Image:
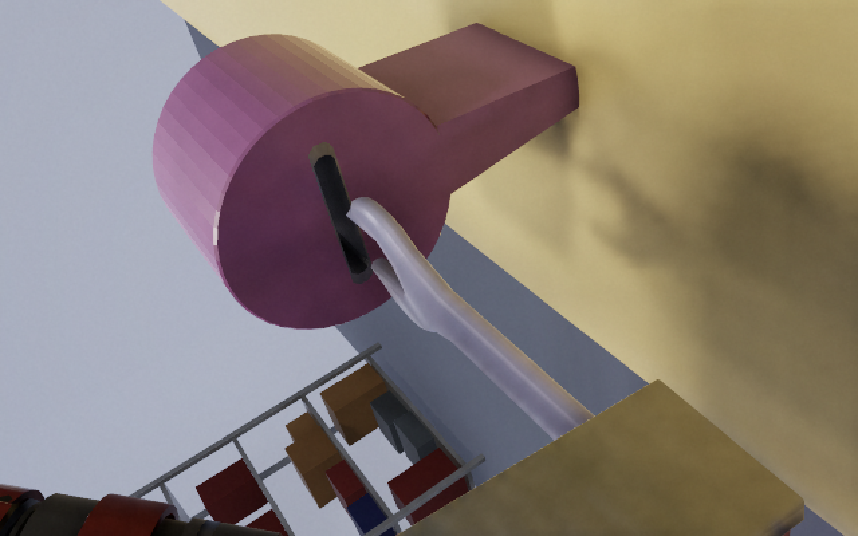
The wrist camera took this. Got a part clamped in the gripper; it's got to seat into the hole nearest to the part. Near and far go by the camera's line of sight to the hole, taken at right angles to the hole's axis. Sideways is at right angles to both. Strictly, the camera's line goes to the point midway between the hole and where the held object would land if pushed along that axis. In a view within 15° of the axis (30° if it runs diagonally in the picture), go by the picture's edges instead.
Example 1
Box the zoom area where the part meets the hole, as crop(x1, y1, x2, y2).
crop(260, 86, 710, 536)
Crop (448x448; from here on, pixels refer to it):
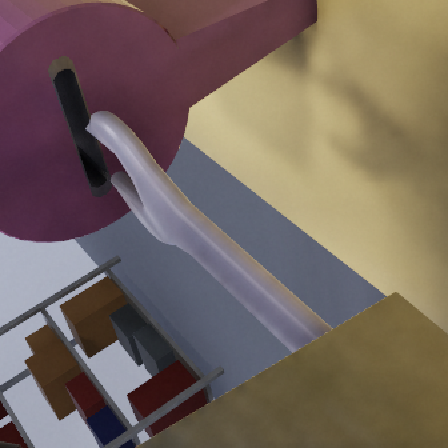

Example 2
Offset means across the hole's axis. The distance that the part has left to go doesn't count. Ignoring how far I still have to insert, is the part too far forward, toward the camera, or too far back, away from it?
It's too far back.

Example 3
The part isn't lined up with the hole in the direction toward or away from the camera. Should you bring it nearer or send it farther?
Nearer

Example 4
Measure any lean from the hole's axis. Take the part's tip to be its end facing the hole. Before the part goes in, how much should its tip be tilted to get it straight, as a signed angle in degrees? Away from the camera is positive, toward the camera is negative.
-4.7°

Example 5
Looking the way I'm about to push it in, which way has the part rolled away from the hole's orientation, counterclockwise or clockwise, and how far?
Counterclockwise, 4.4°.

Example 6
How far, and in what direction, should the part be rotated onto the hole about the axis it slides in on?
4.4 degrees clockwise

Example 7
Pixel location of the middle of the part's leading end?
(102, 148)

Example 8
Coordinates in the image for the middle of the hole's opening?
(82, 131)

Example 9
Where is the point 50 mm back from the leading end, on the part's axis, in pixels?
(226, 262)

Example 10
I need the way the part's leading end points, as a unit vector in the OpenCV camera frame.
[-0.49, -0.43, 0.76]

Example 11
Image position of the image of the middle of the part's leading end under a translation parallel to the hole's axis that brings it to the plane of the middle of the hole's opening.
(94, 140)

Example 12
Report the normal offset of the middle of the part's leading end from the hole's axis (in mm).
4.4 mm
